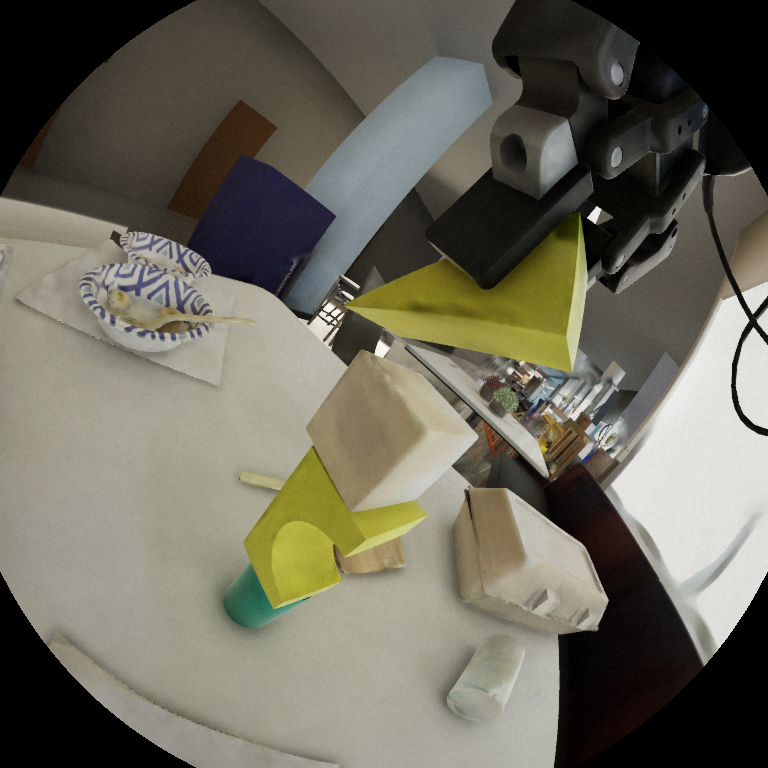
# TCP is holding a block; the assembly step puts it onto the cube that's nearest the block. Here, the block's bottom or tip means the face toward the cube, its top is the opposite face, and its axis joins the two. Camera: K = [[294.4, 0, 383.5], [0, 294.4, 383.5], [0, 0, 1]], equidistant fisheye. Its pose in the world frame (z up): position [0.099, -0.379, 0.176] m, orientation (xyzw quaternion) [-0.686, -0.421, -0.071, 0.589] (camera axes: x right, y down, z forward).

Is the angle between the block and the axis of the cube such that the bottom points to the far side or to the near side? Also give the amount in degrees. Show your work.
If it were straight, the block would be seen about 89° from end-on
It's seen about 103° from end-on
Its top leans 103 - 89 = 14° to the far side, so its bottom points to the near side
Answer: Near side, 14 degrees

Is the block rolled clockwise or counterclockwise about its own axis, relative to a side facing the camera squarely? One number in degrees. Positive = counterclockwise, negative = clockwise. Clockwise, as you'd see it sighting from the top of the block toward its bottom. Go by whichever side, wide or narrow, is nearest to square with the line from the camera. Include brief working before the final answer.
Across its bottom, its midline runs from [375, 322] to [569, 358]
Square to the camera, that would run from [351, 306] to [559, 369]
So it's rolled about 29° clockwise
Answer: -29

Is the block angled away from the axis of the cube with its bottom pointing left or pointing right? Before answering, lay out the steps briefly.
Bottom at [456, 335]
10 mm back along its center line: [466, 301]
If it were straight, that would be at [479, 306]
The difference has a component of 14.3 px left
At about 3.75 px/mm, that's 14.3 / 3.75 = 3.8 mm
Its top leans asin(3.8 / 10) = 22° that way, so its bottom points right
Answer: Right

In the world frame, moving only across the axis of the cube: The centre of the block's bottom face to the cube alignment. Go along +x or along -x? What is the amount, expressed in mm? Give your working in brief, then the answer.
Move right ≈ 3.5 mm, along [0.95, 0.31, 0.00]
Move to the far side ≈ -5.8 mm, along [-0.31, 0.95, 0.00]
x: 3.5 × 0.95 + -5.8 × -0.31 = 5.1 mm
Answer: +x, 5.1 mm

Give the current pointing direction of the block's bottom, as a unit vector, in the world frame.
[0.43, -0.10, -0.89]

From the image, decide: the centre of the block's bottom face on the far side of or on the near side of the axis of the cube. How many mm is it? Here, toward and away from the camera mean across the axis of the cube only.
Far side, 5.8 mm

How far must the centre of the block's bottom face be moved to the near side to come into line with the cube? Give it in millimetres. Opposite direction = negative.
+5.8

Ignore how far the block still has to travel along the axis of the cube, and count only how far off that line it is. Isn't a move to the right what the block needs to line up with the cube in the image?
Yes

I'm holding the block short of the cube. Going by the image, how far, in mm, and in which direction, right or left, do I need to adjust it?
3.5 mm, right

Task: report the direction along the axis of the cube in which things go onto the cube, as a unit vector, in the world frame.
[0.00, 0.00, -1.00]

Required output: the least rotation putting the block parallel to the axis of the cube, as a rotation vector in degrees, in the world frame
[6, 26, 0]
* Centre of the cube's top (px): [424, 394]
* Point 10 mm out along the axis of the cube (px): [449, 364]
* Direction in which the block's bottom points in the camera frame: [-0.31, 0.95, 0.00]
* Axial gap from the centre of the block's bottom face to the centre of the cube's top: 16.6 mm
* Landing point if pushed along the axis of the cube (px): [417, 382]
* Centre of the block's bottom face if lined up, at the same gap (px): [466, 344]
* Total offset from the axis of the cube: 6.8 mm
